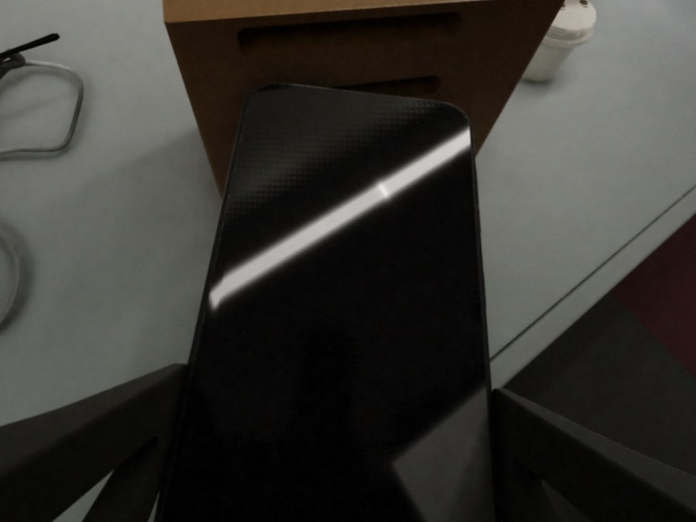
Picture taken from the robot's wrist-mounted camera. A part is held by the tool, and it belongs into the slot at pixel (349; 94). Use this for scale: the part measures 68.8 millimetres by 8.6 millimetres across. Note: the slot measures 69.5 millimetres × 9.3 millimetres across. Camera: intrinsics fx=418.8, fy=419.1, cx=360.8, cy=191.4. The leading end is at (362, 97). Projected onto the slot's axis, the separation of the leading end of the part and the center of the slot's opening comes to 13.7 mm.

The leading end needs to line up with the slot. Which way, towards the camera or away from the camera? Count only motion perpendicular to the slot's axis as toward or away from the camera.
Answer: Away
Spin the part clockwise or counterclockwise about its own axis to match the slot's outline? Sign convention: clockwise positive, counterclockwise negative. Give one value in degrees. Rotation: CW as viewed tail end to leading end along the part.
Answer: +1
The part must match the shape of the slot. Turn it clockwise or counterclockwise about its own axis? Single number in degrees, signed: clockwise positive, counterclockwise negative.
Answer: +1
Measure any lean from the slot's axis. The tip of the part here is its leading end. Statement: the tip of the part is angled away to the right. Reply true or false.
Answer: true
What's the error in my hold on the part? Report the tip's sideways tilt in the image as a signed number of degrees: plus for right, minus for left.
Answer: 20°
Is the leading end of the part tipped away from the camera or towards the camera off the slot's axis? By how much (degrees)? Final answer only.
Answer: Towards, 1°
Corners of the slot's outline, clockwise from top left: (246, 97), (444, 74), (437, 93), (249, 117)
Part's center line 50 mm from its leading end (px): (350, 255)
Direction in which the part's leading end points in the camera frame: [0.06, -0.90, 0.43]
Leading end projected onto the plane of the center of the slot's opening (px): (350, 67)
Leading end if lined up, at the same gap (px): (360, 124)
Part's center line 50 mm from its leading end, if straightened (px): (417, 242)
